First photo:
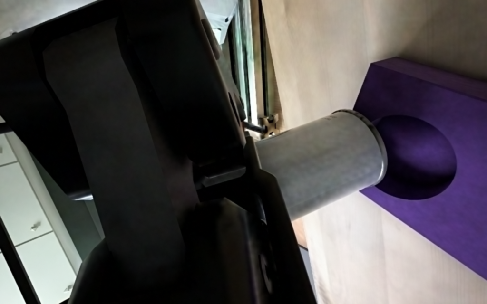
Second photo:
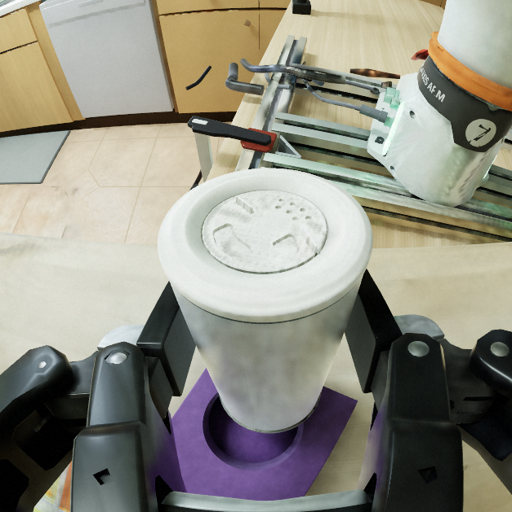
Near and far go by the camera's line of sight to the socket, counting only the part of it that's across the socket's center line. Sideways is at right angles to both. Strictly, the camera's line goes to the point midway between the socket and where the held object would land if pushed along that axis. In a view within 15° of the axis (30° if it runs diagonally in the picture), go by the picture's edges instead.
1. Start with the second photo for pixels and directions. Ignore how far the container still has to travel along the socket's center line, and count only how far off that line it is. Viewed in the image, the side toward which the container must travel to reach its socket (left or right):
Left
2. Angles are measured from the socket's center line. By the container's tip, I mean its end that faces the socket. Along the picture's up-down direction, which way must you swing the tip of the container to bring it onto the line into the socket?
Upward
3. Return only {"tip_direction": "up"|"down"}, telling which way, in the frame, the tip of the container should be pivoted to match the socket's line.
{"tip_direction": "up"}
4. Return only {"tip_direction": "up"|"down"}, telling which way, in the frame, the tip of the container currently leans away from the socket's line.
{"tip_direction": "down"}
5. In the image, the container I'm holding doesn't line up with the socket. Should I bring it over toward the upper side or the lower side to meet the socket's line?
lower
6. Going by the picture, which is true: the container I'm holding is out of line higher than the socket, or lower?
higher
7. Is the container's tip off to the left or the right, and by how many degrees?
The right, 3°
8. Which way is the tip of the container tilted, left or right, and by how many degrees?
Right, 3 degrees
